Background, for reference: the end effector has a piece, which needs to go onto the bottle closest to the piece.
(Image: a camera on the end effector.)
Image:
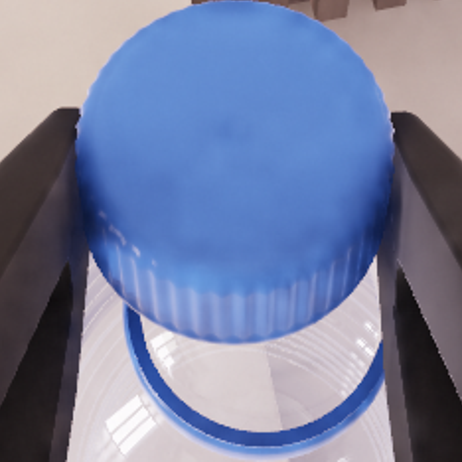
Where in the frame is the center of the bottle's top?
x=265, y=270
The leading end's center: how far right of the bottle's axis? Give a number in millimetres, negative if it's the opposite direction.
-4
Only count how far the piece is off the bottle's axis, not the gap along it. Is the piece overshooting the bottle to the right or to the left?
left
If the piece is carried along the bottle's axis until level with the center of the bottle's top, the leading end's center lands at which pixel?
x=233, y=211
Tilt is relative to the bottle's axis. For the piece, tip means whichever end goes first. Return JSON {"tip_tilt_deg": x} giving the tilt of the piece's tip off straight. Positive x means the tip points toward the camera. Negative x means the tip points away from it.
{"tip_tilt_deg": 4}
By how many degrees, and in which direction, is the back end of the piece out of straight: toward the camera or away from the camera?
4°, away from the camera
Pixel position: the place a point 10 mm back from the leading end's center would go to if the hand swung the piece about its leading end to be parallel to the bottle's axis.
x=235, y=151
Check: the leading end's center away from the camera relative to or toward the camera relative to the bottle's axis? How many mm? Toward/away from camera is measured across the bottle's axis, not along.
6 mm away
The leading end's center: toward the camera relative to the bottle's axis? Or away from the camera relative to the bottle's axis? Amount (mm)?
6 mm away
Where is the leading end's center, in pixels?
x=234, y=190
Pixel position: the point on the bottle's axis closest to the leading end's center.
x=267, y=251
